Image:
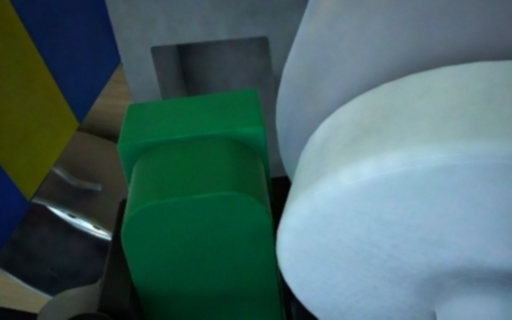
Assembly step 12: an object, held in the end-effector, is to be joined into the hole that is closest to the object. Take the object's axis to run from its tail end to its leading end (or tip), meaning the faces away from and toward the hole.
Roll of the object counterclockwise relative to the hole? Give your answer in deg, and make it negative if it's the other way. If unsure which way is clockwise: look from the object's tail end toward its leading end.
-2

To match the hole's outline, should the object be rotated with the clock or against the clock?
against

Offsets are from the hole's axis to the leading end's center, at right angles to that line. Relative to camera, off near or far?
Far

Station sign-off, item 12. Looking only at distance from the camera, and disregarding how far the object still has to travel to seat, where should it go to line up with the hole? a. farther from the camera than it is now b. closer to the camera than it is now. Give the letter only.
b

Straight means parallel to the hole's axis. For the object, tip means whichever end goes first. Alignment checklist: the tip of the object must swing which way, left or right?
right

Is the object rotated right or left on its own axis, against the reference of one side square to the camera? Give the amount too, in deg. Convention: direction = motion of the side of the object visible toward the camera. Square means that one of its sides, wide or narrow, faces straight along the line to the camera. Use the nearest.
left, 7°

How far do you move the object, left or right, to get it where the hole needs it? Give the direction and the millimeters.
1.1 mm left

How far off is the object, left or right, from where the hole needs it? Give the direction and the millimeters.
1.1 mm right
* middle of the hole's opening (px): [227, 146]
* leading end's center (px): [211, 203]
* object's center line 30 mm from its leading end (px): [213, 284]
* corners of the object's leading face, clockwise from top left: [126, 104], [257, 87], [279, 282], [174, 296]
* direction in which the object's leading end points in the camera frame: [-0.08, -0.52, 0.85]
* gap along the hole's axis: 24.6 mm
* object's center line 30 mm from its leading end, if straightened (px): [184, 282]
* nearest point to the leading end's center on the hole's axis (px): [211, 191]
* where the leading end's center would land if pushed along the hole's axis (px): [227, 156]
